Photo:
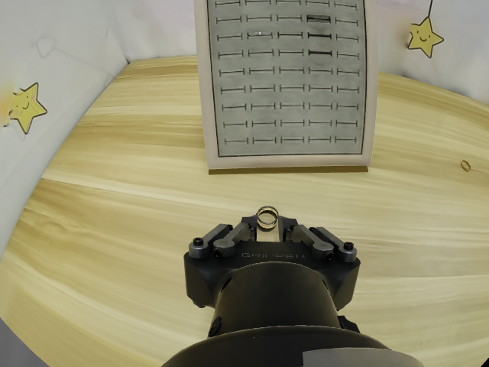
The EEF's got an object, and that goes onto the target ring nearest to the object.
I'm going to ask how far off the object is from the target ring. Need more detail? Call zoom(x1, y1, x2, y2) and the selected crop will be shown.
zoom(220, 160, 320, 260)
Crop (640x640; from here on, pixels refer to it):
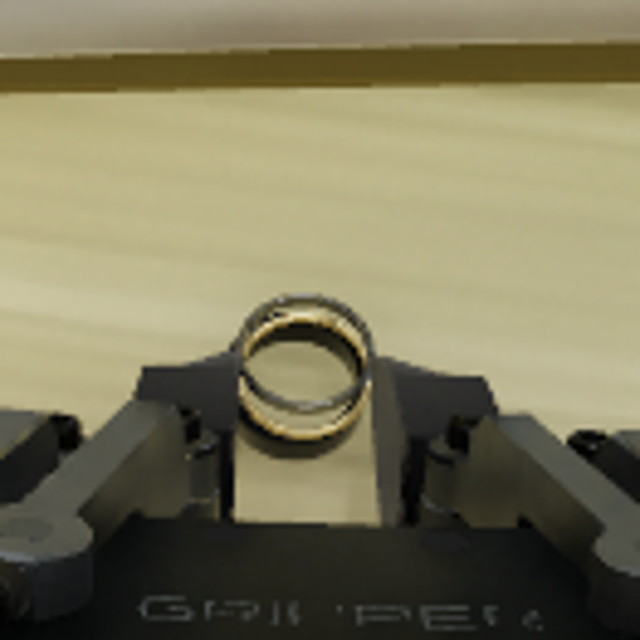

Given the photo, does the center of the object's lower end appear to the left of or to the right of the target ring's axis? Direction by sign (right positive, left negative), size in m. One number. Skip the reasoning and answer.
0.0000

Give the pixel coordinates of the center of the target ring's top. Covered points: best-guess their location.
(303, 371)

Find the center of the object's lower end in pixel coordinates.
(304, 357)

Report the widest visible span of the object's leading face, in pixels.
139 px

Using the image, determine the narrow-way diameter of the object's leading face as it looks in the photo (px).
114 px

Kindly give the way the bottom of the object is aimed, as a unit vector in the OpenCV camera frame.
[0.03, 0.67, 0.75]

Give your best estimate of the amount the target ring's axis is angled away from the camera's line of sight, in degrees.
27 deg

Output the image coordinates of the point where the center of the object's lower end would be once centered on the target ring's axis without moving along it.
(304, 356)

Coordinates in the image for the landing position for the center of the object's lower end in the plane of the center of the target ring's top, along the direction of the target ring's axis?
(303, 372)

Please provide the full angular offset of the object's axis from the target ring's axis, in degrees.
7 deg
